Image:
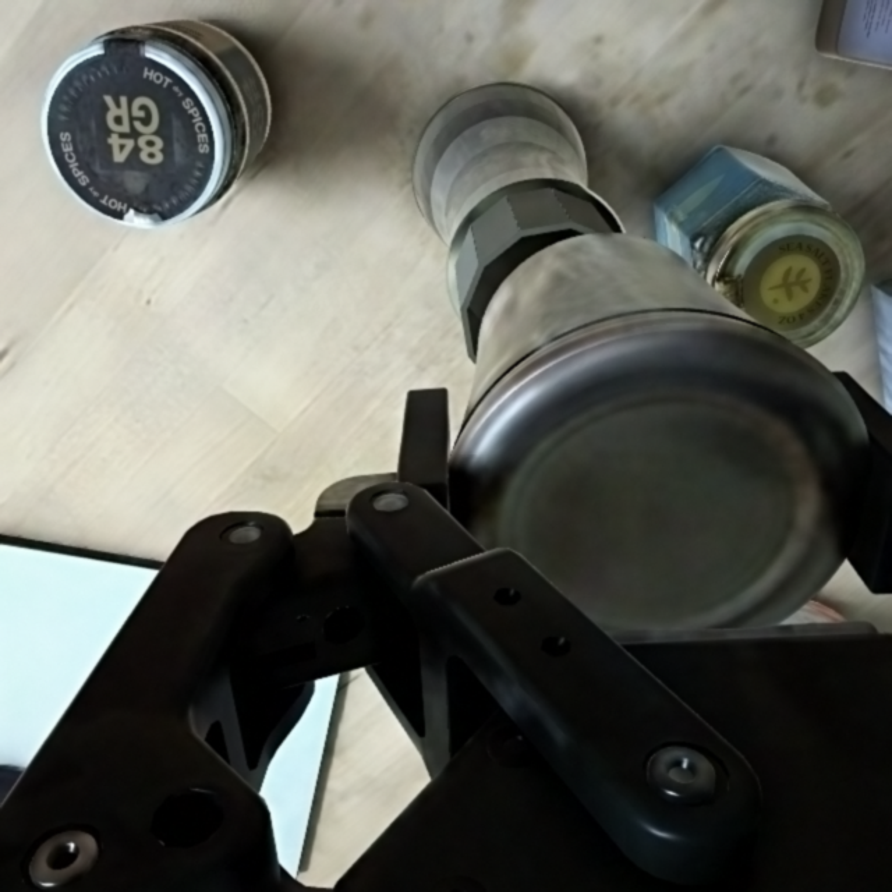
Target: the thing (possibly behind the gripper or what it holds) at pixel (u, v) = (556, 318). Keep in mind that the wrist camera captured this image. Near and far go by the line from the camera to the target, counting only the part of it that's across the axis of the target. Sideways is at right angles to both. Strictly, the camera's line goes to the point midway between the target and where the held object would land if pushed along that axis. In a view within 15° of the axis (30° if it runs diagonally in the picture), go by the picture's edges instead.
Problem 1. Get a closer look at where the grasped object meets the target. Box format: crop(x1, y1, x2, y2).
crop(270, 0, 810, 540)
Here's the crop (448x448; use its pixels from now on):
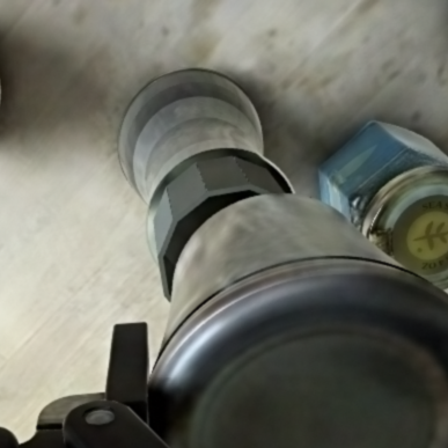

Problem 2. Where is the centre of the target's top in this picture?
(237, 264)

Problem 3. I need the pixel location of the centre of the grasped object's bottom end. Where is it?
(270, 286)

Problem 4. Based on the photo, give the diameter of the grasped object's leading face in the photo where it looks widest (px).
200 px

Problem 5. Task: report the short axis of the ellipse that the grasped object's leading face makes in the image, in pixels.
173 px

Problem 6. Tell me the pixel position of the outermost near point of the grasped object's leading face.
(233, 200)

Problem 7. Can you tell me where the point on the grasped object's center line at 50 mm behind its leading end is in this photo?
(309, 401)

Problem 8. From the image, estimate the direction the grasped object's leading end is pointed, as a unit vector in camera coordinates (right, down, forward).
[-0.01, -0.53, 0.84]

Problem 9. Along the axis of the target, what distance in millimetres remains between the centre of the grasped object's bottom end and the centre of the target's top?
18.2 mm

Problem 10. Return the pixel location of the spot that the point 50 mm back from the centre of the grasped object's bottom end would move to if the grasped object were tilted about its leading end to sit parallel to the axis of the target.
(315, 380)

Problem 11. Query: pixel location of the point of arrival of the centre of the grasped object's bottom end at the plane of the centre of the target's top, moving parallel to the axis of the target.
(258, 262)

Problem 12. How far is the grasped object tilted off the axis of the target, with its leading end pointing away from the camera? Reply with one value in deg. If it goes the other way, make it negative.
-4

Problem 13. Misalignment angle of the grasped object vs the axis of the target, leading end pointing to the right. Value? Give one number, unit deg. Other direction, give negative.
3

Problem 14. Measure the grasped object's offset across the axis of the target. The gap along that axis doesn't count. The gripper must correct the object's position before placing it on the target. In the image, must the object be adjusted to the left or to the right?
To the left
